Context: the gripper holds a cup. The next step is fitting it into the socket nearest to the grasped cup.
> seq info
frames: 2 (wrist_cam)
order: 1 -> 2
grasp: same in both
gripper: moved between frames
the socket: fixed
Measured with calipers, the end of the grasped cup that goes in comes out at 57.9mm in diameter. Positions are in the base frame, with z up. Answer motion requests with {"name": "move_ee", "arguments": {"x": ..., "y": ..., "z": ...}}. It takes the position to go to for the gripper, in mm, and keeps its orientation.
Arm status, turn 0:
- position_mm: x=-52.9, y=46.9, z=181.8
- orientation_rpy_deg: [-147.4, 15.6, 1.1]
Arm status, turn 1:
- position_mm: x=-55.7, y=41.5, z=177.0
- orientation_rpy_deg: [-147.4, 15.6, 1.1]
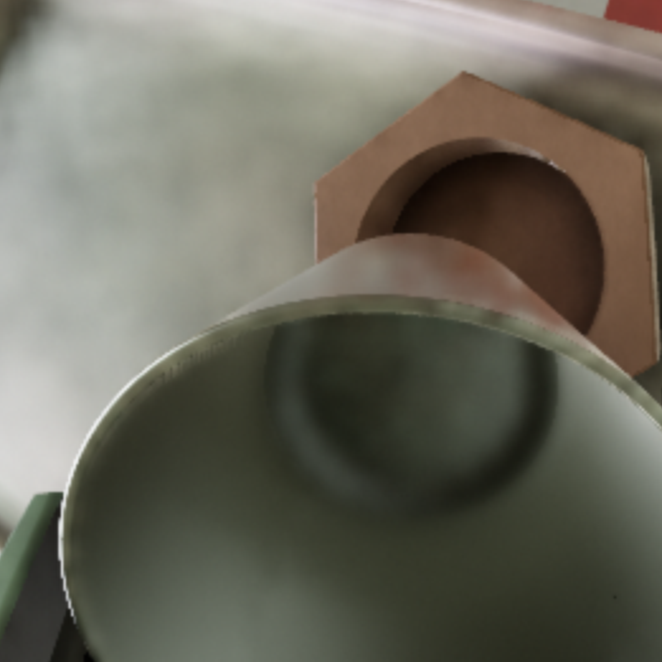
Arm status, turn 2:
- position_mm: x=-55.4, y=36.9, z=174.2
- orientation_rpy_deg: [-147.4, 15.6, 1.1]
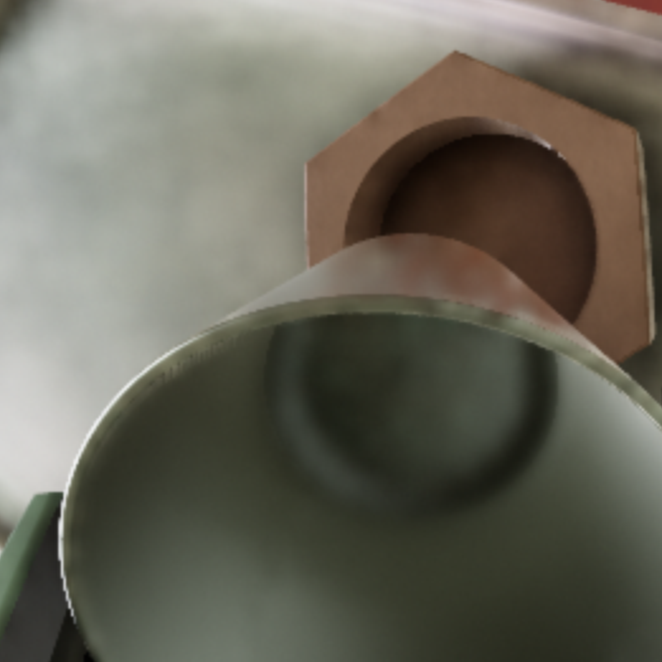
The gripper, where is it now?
x=-55.4, y=36.9, z=174.2
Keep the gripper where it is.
{"name": "move_ee", "arguments": {"x": -55.4, "y": 36.9, "z": 174.2}}
